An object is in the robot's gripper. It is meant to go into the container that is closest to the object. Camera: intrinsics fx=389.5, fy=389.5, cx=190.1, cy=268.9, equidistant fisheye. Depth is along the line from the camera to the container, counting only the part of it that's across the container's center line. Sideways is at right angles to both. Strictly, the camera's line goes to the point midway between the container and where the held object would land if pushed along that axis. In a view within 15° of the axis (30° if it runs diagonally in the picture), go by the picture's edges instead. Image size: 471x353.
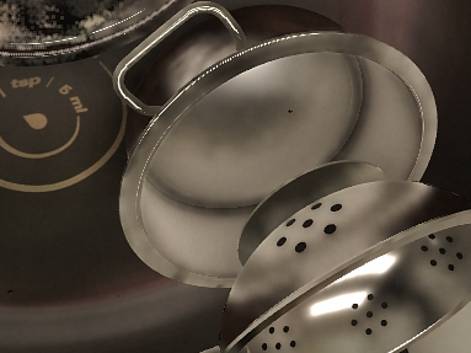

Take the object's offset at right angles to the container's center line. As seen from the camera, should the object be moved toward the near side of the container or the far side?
near

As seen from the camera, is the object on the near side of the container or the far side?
far

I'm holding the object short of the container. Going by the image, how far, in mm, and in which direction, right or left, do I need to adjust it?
1.3 mm, left

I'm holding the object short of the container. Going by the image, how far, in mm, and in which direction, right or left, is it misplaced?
1.3 mm, right

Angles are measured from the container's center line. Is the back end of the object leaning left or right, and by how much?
Right, 2°

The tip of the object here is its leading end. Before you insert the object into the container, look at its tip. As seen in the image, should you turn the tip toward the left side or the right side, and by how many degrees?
The right side, 2 degrees

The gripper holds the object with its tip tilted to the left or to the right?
The tip is tilted to the left.
